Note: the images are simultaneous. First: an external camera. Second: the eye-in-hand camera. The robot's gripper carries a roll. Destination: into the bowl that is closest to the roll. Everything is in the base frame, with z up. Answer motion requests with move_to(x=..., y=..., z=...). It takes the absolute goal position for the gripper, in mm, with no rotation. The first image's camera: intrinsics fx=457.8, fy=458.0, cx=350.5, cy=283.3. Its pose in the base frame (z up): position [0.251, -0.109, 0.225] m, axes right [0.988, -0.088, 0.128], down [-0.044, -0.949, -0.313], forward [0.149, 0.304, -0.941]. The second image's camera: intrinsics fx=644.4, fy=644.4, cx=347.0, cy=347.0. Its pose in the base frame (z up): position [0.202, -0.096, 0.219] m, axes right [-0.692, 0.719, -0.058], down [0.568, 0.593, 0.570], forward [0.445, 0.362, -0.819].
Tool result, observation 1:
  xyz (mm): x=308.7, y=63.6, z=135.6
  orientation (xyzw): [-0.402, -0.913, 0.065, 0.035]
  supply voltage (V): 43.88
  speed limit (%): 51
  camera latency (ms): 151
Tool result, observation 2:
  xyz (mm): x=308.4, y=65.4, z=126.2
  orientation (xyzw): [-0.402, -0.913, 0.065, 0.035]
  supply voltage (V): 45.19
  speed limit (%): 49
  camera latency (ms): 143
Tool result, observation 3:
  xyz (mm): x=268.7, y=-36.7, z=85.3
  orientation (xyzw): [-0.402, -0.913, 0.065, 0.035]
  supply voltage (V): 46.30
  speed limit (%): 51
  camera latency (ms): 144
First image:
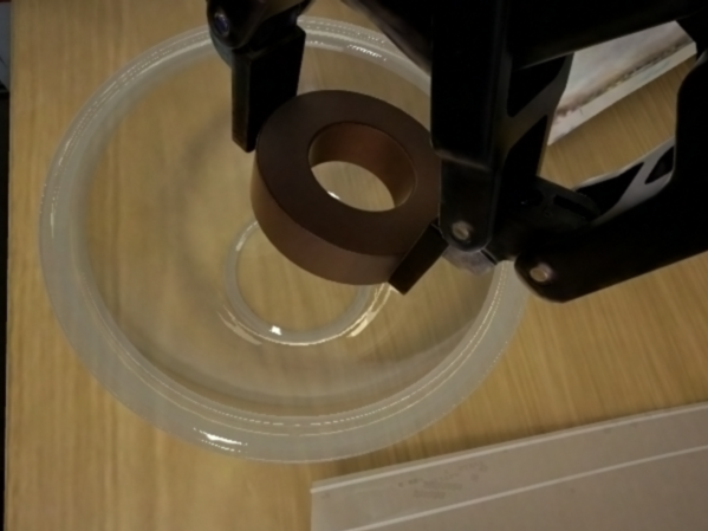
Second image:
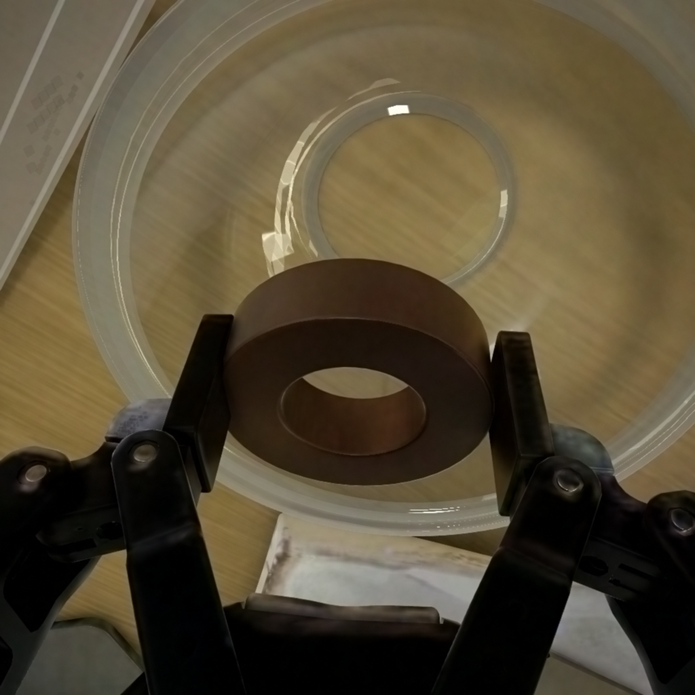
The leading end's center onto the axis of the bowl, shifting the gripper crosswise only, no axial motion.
move_to(x=254.7, y=-30.5, z=85.3)
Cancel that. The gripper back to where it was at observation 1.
move_to(x=308.7, y=63.6, z=135.6)
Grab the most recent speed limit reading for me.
51%
